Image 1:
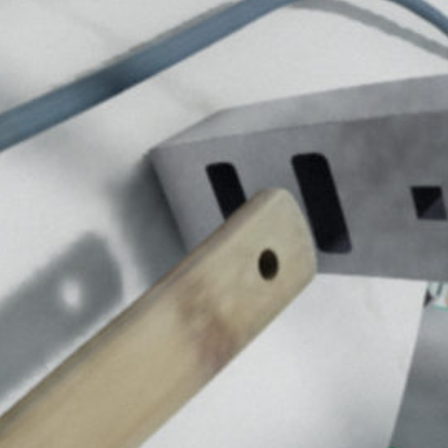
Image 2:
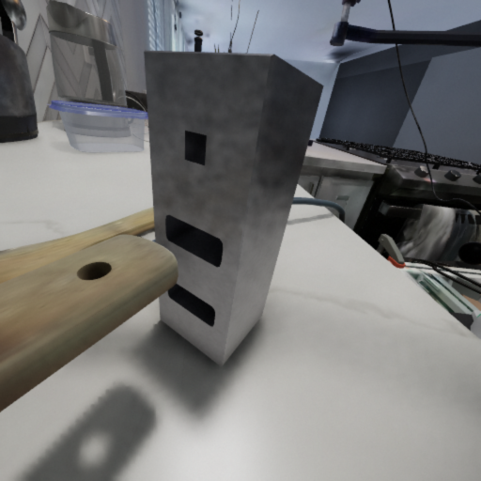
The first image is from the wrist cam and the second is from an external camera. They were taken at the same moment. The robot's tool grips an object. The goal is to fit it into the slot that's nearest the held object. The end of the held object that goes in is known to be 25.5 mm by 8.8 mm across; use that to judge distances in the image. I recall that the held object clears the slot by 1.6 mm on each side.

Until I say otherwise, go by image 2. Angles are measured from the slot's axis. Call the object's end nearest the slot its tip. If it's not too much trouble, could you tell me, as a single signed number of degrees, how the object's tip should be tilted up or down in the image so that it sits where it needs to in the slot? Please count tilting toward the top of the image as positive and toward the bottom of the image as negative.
-3.1°
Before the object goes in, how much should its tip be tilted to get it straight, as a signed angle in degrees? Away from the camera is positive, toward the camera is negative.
-2.9°
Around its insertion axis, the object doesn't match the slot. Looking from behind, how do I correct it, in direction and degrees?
Clockwise by 1.9°
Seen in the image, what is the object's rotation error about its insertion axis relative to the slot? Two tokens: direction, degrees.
anticlockwise 1.9
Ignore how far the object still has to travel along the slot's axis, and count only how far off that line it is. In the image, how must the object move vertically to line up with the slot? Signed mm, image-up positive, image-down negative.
-1.6 mm
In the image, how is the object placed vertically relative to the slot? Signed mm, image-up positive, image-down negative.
+1.6 mm
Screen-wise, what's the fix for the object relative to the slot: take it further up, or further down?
Take it further down on the screen.
